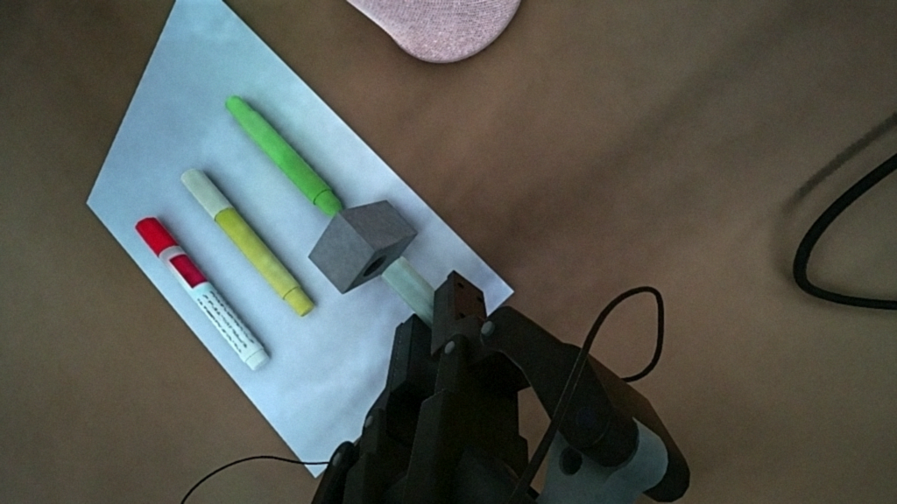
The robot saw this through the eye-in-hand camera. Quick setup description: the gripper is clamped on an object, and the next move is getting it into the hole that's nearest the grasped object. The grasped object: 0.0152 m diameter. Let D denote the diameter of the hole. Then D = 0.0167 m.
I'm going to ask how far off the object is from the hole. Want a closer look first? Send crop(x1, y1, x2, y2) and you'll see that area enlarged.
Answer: crop(350, 230, 470, 350)
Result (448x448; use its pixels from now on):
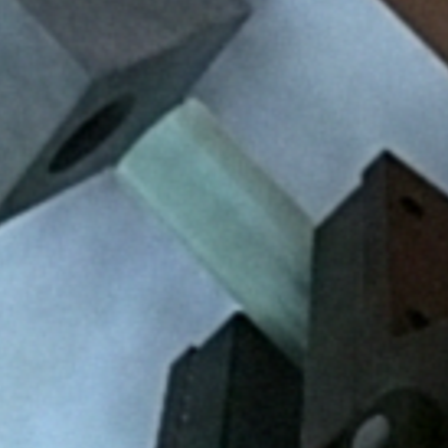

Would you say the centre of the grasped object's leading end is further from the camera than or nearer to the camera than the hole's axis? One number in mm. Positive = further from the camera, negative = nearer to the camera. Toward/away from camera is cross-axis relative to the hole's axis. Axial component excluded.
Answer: -9.7

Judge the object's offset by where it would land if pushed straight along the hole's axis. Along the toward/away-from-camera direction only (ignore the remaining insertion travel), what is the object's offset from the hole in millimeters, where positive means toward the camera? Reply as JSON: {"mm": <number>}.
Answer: {"mm": 9.7}

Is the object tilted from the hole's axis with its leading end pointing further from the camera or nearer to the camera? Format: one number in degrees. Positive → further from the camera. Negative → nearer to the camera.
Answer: -2

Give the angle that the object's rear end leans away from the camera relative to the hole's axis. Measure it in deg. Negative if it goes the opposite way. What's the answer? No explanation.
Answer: 2
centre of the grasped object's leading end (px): x=155, y=136
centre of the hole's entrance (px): x=93, y=133
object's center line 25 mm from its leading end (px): x=282, y=269
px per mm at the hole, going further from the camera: 1.6
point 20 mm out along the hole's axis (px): x=188, y=234

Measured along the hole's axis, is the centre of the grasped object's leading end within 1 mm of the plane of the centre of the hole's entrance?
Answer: no
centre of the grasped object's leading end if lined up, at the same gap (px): x=133, y=175
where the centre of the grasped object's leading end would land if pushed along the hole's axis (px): x=113, y=92
